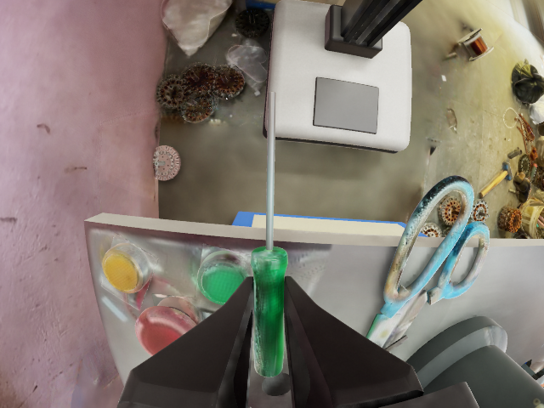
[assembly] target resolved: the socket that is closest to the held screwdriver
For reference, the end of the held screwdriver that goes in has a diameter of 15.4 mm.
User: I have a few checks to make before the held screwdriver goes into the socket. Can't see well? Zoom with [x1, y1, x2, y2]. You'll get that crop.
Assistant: [170, 258, 320, 408]
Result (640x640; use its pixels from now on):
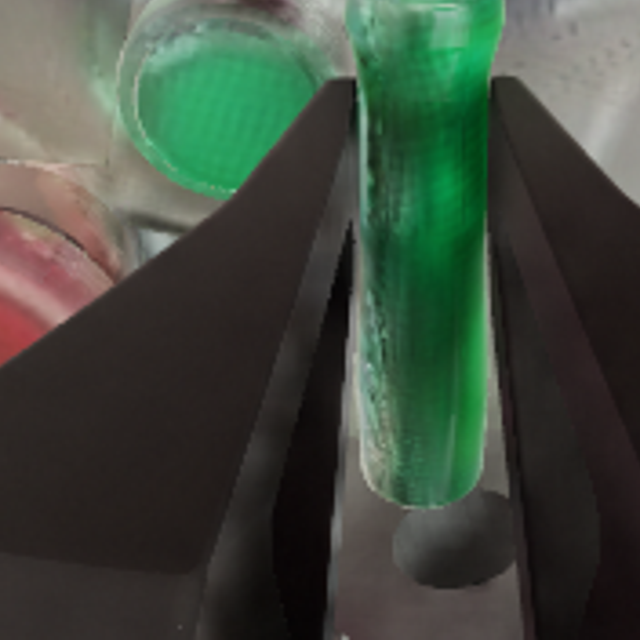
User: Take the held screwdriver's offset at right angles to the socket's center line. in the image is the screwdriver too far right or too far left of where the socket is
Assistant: too far left
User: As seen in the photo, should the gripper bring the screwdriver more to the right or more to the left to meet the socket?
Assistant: It should bring it more to the right.
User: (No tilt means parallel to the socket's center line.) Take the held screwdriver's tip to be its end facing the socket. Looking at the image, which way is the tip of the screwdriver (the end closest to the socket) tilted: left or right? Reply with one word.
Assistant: left
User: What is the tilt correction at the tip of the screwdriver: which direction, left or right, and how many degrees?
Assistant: Right, 13°
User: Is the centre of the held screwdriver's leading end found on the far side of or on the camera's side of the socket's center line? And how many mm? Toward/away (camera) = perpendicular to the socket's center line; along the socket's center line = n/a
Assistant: far side, 0.7 mm
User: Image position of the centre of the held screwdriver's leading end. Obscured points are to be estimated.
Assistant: (422, 484)
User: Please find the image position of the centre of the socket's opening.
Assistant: (459, 537)
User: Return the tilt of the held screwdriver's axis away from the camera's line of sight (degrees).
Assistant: 42°
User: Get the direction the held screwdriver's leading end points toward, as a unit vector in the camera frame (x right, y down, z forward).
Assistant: [-0.01, 0.98, 0.19]
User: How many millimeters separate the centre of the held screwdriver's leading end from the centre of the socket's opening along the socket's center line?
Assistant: 12.1 mm
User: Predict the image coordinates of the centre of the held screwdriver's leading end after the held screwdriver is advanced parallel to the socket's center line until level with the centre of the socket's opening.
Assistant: (442, 538)
